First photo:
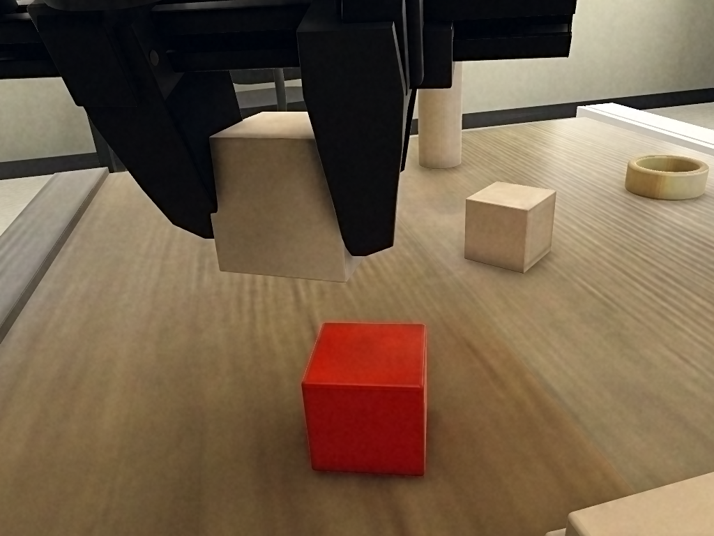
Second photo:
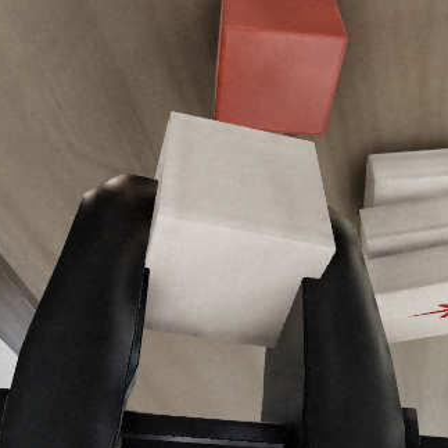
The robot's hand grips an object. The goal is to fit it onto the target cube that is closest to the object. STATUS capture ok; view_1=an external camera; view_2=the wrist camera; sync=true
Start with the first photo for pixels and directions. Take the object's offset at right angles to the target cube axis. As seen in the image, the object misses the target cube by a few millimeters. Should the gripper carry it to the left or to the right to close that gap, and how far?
To the right, 13 mm

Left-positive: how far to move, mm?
-13 mm

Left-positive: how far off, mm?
13 mm

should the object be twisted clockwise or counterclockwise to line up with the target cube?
counterclockwise

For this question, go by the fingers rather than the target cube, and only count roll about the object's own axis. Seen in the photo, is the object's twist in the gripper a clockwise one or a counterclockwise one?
It's a clockwise twist.

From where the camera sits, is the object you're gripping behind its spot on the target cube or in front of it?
In front

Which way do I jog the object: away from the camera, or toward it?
away
